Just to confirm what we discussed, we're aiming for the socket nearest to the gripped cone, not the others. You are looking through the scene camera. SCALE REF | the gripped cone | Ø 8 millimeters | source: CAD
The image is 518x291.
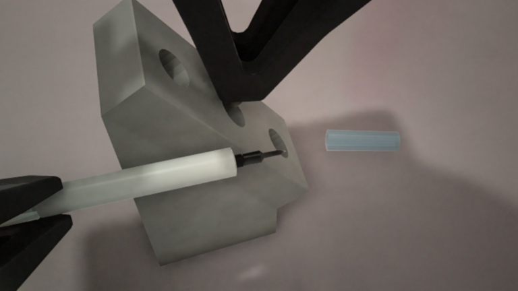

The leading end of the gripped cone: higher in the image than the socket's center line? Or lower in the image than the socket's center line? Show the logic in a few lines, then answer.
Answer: Leading end at (229, 97), socket at (233, 110)
Gap along the axis ≈ 1.1 mm
Pushed straight in, it lands at (226, 99)
Its miss has a component of 13.0 px up in the image
Scale that way ≈ 3.01 px/mm
Offset = 13.0 / 3.01 = 4.3 mm
Final answer: Higher

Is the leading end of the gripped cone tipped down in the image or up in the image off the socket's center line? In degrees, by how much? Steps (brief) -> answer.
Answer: Leading end at (229, 97)
10 mm back along its center line: (249, 79)
If it were straight, that would be at (253, 81)
The difference has a component of 3.8 px up in the image
At about 3.09 px/mm, that's 3.8 / 3.09 = 1.2 mm
Its tail end leans asin(1.2 / 10) = 7° that way, so its leading end points down in the image
Final answer: Down, 7°

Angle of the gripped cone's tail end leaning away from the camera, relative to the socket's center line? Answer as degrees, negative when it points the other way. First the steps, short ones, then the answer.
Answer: If it were straight, the gripped cone would be seen about 70° from end-on
It's seen about 63° from end-on
Its tail end leans 70 - 63 = 7° toward the camera, so its leading end points away from the camera
Final answer: -7
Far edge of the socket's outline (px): (238, 106)
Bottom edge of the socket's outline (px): (244, 126)
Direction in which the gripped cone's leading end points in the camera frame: [-0.69, 0.54, 0.47]
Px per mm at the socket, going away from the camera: 1.0
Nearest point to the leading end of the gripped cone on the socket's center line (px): (236, 108)
